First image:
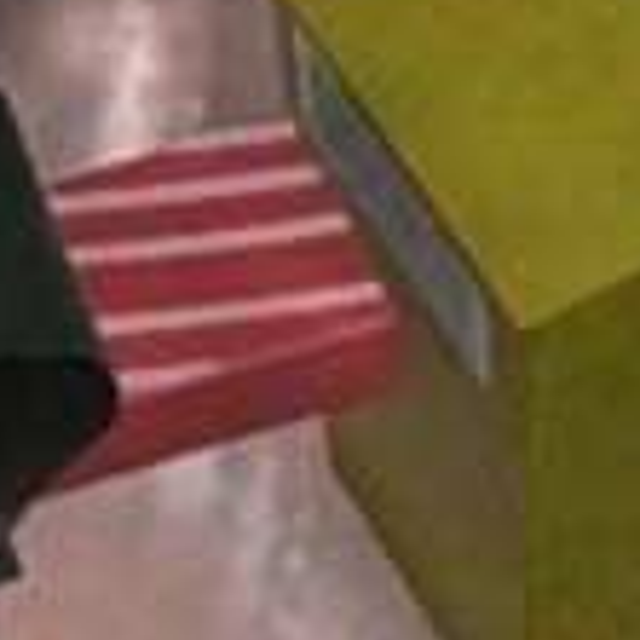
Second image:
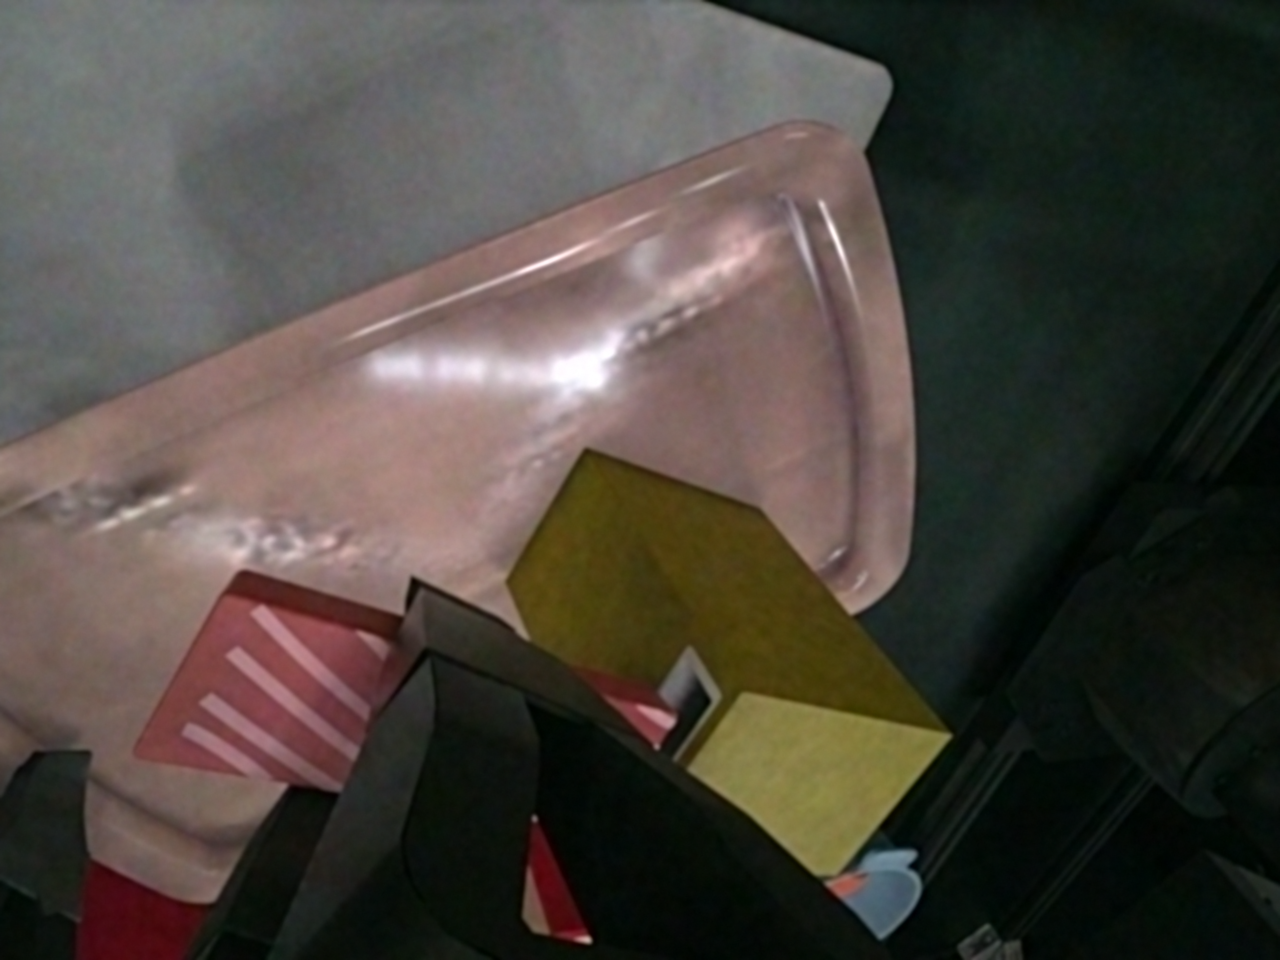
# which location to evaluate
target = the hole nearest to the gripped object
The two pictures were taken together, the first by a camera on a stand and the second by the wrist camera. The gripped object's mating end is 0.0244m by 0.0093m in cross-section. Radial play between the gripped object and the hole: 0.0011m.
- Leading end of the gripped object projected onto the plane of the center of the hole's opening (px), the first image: (411, 216)
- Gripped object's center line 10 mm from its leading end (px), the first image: (227, 287)
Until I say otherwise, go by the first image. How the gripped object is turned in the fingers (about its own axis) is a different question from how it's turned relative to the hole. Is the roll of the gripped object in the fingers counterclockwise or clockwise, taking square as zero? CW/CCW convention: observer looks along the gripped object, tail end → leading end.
Counterclockwise
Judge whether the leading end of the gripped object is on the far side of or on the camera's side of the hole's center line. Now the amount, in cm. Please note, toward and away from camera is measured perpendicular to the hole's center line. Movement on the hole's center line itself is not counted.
0.4 cm to the camera's side
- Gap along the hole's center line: 0.6 cm
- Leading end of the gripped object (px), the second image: (630, 757)
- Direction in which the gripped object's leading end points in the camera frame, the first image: [0.94, -0.32, 0.13]
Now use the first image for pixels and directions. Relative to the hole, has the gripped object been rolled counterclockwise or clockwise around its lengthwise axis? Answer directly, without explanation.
Counterclockwise
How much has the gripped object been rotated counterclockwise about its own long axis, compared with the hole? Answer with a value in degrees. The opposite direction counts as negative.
9
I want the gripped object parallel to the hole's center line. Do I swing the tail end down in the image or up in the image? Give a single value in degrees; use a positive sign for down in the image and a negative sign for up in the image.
8
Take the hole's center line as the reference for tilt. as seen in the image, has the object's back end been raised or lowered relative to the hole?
it's been raised.
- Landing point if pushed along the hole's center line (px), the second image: (656, 761)
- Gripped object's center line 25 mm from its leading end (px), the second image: (519, 733)
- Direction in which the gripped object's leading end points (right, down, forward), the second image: [0.69, 0.33, 0.64]
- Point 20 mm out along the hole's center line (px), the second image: (566, 719)
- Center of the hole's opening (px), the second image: (660, 734)
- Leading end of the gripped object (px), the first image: (347, 248)
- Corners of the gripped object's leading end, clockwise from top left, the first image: (288, 108), (404, 316), (408, 392), (295, 185)
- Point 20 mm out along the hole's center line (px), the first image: (167, 315)
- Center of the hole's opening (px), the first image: (390, 205)
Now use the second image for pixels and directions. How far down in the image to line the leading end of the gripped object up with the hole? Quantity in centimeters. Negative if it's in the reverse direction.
-0.5
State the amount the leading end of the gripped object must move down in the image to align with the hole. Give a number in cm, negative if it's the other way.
-0.5
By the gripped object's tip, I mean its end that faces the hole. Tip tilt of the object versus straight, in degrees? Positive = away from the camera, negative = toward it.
+8°
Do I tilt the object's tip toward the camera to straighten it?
Yes.
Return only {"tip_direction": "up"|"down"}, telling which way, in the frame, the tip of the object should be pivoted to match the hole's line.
{"tip_direction": "up"}
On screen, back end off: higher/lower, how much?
Higher, 3°
